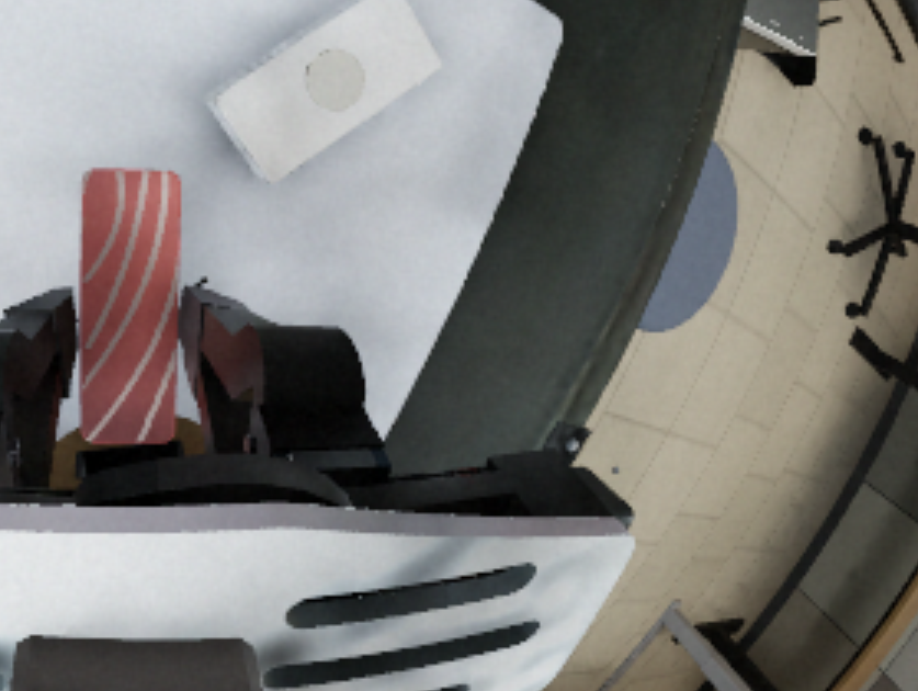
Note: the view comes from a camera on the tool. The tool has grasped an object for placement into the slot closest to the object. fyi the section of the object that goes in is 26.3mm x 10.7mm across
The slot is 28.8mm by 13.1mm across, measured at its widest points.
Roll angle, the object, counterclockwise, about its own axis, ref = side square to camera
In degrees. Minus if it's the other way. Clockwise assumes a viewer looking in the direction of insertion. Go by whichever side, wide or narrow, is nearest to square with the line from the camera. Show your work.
Across its leading end, its midline runs from (84, 437) to (170, 437)
Square to the camera, that would run from (84, 436) to (170, 437)
So it's rolled about 2° counterclockwise
Answer: +2
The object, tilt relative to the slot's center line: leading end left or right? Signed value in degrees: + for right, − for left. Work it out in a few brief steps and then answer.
Leading end at (127, 437)
50 mm back along its center line: (129, 262)
If it were straight, that would be at (102, 271)
The difference has a component of 28.6 px right
At about 3.79 px/mm, that's 28.6 / 3.79 = 7.5 mm
Its back end leans asin(7.5 / 50) = 9° that way, so its leading end points left
Answer: -9
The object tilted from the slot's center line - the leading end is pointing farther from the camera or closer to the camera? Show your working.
If it were straight, the object would be seen about 58° from end-on
It's seen about 70° from end-on
Its back end leans 70 - 58 = 12° farther from the camera, so its leading end points closer to the camera
Answer: Closer
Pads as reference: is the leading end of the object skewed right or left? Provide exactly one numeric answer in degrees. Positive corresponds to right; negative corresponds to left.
+1
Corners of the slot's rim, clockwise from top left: (81, 452), (176, 441), (180, 465), (80, 477)
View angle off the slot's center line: 56°
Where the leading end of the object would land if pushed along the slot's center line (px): (131, 459)
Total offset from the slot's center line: 0.7 mm
